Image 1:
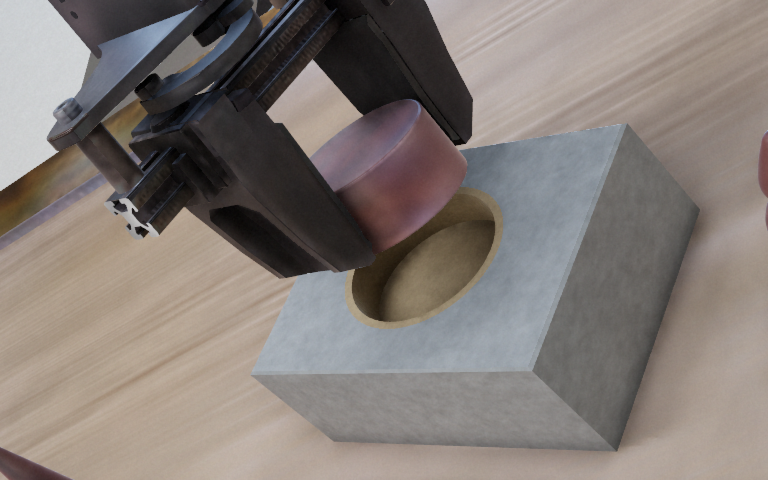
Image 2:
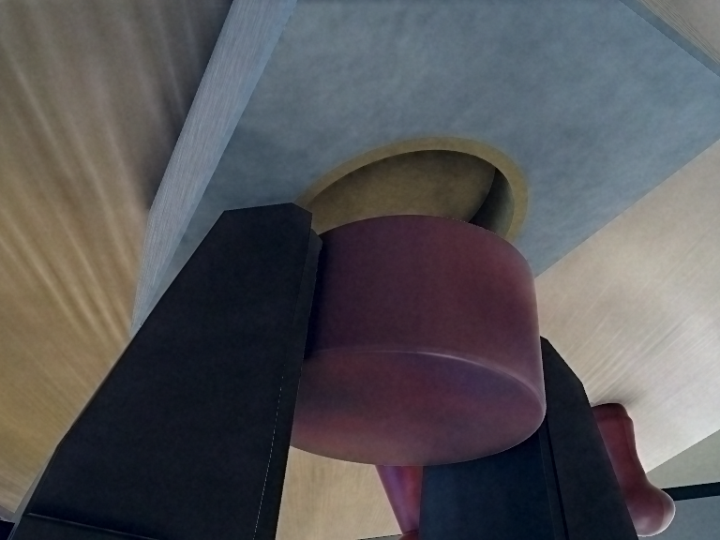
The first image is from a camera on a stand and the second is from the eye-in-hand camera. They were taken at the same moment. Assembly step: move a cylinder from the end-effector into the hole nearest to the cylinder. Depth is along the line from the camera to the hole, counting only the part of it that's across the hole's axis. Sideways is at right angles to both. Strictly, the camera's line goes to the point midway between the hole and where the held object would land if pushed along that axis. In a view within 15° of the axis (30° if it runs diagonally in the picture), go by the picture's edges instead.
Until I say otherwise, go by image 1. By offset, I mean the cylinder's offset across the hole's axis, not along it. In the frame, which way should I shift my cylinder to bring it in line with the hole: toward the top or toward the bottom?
bottom
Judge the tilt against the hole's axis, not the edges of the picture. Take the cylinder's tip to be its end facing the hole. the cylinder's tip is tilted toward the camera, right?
yes
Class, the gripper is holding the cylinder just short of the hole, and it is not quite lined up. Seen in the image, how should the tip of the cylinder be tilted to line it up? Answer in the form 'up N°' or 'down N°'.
up 6°
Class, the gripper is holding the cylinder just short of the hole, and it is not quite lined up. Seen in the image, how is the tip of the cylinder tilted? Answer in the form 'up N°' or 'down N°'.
down 6°
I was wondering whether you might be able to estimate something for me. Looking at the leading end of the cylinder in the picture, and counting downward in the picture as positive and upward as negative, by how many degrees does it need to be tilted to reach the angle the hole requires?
-6°
